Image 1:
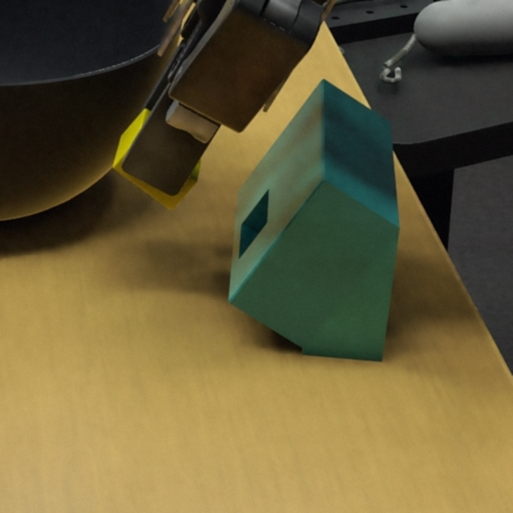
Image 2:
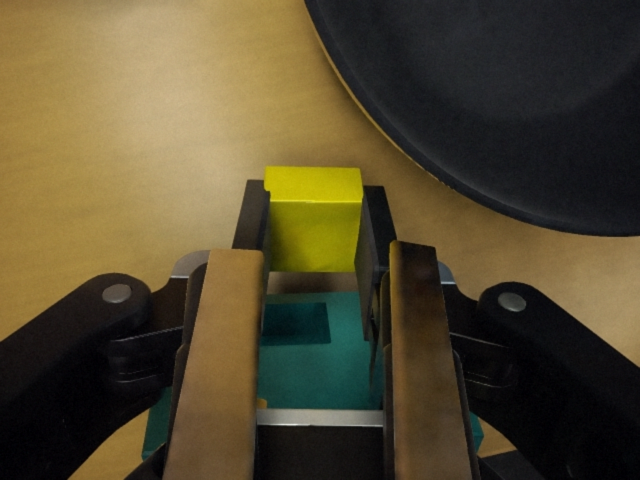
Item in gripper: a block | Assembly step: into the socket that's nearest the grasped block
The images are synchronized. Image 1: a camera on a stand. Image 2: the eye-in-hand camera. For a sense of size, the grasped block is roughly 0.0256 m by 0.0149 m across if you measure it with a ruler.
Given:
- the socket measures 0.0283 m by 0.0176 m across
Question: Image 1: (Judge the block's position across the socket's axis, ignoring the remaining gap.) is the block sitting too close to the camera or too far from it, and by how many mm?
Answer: too far from the camera, 8 mm
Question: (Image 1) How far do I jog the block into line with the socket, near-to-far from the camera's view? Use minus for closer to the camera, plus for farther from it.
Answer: -8 mm
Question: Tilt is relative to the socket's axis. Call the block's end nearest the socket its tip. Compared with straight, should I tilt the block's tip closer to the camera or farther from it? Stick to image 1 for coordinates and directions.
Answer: Closer to the camera.
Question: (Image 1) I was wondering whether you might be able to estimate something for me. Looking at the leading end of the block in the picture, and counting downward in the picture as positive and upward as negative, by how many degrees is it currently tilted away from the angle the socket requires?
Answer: +4°
